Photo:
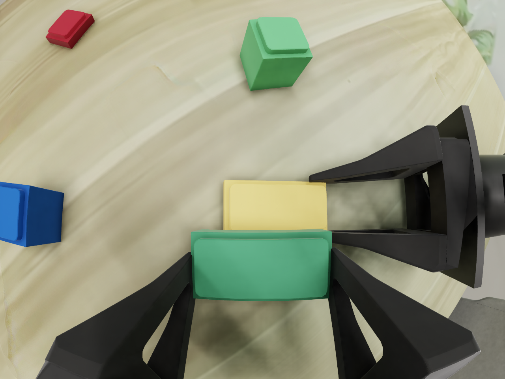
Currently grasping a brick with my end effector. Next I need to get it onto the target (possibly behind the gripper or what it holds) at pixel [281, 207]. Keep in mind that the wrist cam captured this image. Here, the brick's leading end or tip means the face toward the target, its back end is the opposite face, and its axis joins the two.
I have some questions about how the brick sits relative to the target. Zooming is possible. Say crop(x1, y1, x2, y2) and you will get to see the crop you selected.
crop(140, 139, 380, 379)
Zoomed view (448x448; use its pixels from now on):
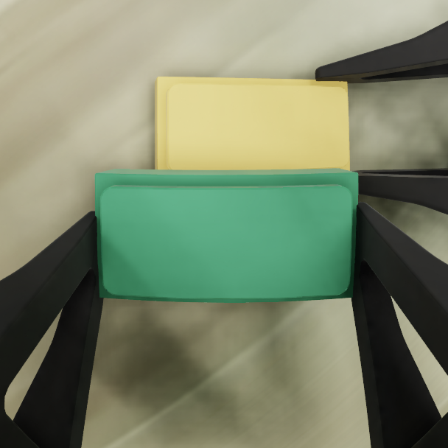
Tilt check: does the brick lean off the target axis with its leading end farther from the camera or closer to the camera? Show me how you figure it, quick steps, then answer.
Leading end at (226, 226)
20 mm back along its center line: (226, 241)
If it were straight, that would be at (246, 240)
The difference has a component of 18.0 px closer to the camera
At about 4.06 px/mm, that's 18.0 / 4.06 = 4.4 mm
Its back end leans asin(4.4 / 20) = 13° that way, so its leading end points farther from the camera
Answer: Farther
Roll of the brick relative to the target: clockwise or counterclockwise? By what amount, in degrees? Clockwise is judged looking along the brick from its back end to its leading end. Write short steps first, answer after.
Across its leading end, its midline runs from (113, 223) to (338, 223)
Matched to the target, that would run from (113, 224) to (339, 222)
So it's rolled about 1° clockwise
Answer: Clockwise, 1°
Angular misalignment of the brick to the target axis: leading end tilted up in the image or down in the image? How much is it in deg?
Up, 4°
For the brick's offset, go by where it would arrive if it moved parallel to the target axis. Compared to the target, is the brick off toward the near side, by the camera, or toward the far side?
Toward the near side, 7.2 mm.
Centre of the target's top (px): (264, 127)
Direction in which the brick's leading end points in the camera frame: [0.04, 0.10, 0.99]
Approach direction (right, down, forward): [-0.20, 0.11, 0.97]
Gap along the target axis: 8.4 mm
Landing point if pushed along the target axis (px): (219, 221)
